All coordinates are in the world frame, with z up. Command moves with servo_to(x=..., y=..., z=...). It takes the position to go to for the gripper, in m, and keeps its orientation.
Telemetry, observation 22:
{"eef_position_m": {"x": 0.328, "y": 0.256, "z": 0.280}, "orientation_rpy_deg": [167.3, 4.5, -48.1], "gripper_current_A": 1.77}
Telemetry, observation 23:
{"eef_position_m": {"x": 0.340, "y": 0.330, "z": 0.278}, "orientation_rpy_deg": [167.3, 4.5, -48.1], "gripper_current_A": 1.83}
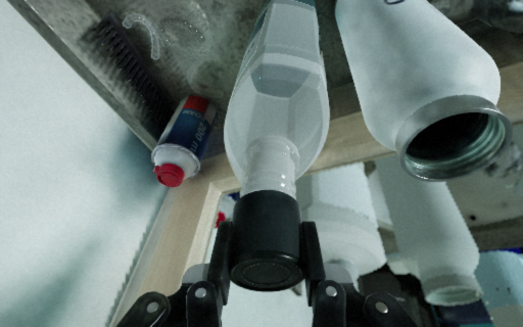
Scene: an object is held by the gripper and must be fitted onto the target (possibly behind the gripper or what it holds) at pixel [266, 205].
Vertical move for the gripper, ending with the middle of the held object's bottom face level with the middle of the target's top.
servo_to(x=0.340, y=0.330, z=0.273)
